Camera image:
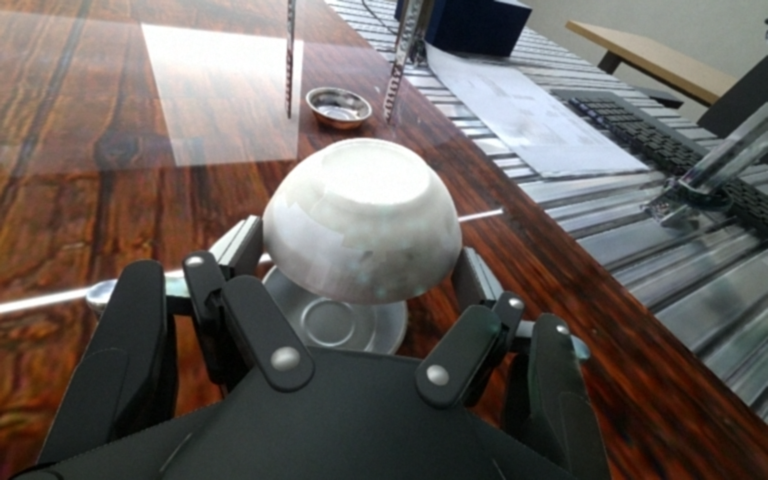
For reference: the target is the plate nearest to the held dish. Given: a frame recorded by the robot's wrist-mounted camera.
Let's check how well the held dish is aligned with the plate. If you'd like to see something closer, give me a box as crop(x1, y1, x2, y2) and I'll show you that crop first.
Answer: crop(160, 60, 480, 380)
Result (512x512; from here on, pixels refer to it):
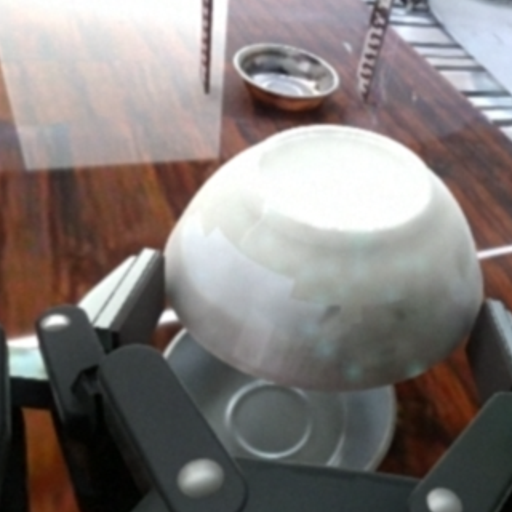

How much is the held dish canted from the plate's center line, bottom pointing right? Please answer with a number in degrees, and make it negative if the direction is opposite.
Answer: +5

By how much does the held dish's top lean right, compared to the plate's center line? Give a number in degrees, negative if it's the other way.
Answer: -5

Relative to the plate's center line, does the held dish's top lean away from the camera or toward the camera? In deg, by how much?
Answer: 1° away

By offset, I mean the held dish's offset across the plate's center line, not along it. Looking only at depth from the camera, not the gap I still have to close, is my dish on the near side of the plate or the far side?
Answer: It's on the far side.

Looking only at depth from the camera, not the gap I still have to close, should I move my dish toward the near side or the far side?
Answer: Toward the near side.
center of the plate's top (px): (281, 387)
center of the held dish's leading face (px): (330, 259)
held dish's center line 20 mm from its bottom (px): (337, 208)
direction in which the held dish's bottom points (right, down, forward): [-0.15, 0.69, 0.70]

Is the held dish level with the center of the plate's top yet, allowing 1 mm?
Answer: no
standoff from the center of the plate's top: 0.0289 m
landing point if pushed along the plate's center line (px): (313, 315)
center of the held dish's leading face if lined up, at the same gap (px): (295, 332)
